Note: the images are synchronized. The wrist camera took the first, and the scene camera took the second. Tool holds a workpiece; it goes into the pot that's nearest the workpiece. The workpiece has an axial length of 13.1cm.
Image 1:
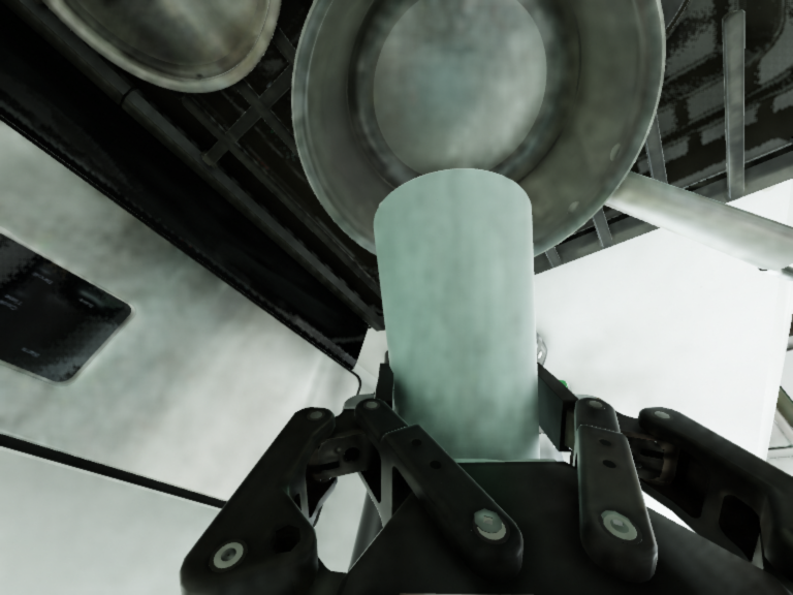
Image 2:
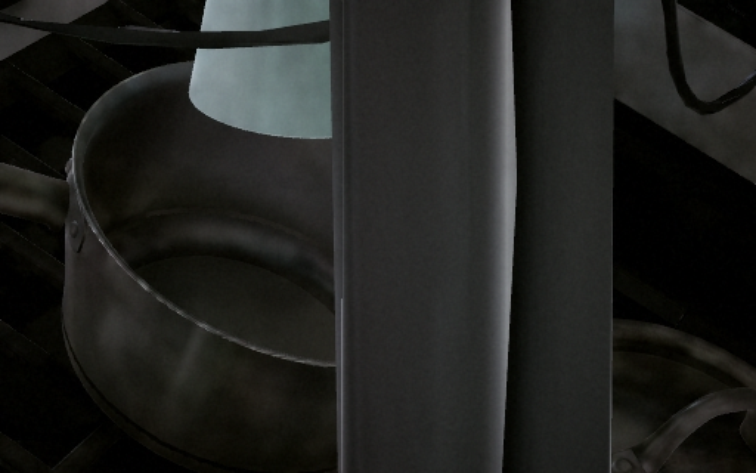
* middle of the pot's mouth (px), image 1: (459, 151)
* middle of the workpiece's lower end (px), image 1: (449, 226)
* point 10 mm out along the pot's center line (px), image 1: (460, 158)
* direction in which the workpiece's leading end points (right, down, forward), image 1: [0.00, -0.91, 0.41]
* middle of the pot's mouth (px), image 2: (295, 200)
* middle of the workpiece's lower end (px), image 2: (293, 100)
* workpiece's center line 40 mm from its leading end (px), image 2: (300, 11)
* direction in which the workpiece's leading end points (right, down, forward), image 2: [-0.10, 0.90, 0.42]
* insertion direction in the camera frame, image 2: [-0.33, 0.72, 0.61]
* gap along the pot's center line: 28.7 mm
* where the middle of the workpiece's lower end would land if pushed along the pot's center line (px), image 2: (273, 150)
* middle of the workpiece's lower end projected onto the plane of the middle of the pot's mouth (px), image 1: (448, 201)
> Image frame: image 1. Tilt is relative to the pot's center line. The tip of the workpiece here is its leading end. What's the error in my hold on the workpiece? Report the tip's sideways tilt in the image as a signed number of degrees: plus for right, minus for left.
-1.8°
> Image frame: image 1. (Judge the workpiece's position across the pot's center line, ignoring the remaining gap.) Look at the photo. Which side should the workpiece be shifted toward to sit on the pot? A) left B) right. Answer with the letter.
B
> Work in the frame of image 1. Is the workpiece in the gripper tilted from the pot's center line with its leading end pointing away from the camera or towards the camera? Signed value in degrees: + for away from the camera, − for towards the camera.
-20.3
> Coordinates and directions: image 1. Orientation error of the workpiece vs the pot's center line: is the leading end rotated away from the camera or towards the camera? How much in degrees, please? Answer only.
towards, 20.3°
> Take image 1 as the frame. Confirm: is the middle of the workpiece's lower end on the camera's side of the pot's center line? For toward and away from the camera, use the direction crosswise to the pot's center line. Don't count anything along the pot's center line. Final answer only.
no
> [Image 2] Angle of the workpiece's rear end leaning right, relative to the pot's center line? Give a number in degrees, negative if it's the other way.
-15.6
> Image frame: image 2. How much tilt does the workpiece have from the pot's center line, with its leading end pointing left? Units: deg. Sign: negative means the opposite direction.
-15.6
